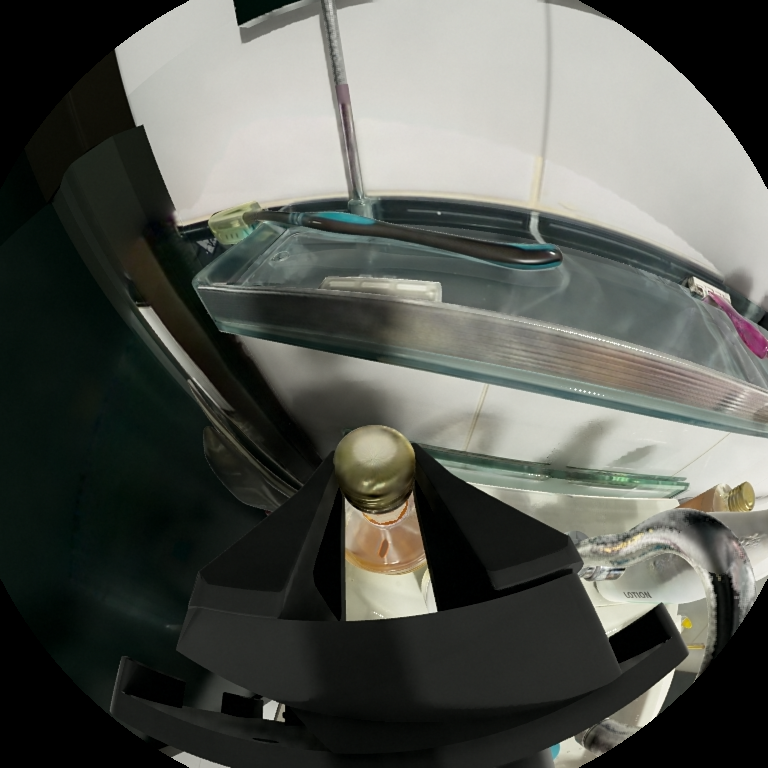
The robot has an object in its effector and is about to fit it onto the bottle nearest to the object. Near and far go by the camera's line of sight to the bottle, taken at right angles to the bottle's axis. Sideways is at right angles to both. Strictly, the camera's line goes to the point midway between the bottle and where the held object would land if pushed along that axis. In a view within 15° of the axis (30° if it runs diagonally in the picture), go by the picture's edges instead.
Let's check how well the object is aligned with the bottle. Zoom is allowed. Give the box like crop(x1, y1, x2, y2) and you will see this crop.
crop(300, 410, 430, 540)
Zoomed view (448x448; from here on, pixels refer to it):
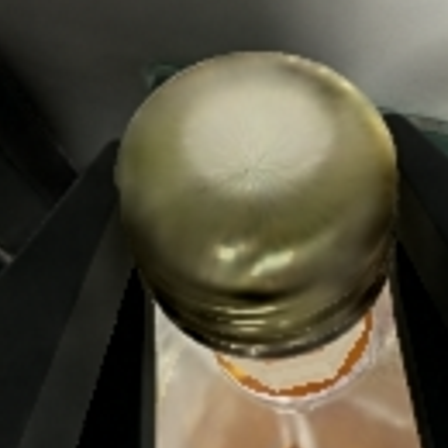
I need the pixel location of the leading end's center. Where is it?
(266, 238)
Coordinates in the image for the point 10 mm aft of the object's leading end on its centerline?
(262, 204)
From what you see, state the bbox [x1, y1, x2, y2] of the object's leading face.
[140, 127, 394, 360]
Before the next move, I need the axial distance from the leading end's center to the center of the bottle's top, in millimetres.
32.4
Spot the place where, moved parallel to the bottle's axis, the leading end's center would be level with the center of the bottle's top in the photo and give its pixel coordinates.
(292, 308)
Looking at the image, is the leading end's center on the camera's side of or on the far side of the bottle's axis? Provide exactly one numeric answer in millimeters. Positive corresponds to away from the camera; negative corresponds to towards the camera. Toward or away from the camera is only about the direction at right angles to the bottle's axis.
-2.7
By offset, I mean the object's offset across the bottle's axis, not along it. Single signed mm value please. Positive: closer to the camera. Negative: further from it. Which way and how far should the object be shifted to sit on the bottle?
-2.7
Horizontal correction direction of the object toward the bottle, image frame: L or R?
L
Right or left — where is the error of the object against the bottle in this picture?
Right
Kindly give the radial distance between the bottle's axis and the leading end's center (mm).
2.9
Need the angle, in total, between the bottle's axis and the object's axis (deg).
6
